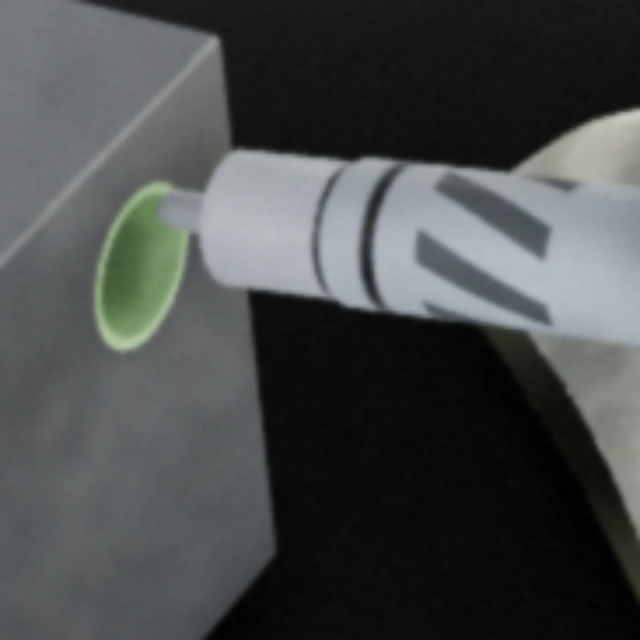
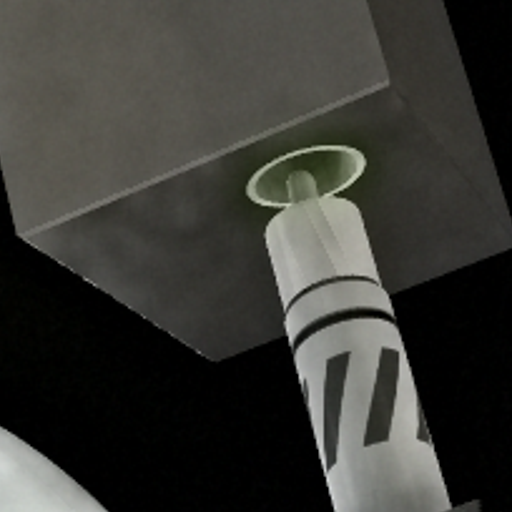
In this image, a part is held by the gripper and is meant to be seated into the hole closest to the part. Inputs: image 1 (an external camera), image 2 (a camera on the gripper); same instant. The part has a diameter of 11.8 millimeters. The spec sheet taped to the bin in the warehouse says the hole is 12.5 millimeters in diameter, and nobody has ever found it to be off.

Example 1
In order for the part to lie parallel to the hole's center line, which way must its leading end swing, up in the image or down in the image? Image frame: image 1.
Up
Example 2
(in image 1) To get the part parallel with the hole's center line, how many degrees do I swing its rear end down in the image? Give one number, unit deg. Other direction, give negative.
7
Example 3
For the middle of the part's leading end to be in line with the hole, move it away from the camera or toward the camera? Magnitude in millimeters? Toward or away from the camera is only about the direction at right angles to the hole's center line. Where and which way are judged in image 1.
Away, 3.6 mm
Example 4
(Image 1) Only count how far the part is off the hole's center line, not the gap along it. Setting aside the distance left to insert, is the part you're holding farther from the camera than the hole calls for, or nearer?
Nearer
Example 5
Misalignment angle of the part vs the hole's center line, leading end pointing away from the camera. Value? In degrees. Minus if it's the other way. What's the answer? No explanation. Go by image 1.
4
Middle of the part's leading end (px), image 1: [160, 208]
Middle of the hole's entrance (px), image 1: [142, 266]
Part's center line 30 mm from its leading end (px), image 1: [484, 248]
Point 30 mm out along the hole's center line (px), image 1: [459, 357]
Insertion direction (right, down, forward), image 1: [-0.81, -0.31, 0.49]
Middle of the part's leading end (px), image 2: [297, 172]
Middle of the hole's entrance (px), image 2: [306, 177]
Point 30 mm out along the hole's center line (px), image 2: [372, 411]
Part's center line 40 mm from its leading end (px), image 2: [385, 481]
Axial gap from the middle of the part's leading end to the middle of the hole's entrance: 2.1 mm
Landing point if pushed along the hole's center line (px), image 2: [293, 156]
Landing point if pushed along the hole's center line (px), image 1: [138, 202]
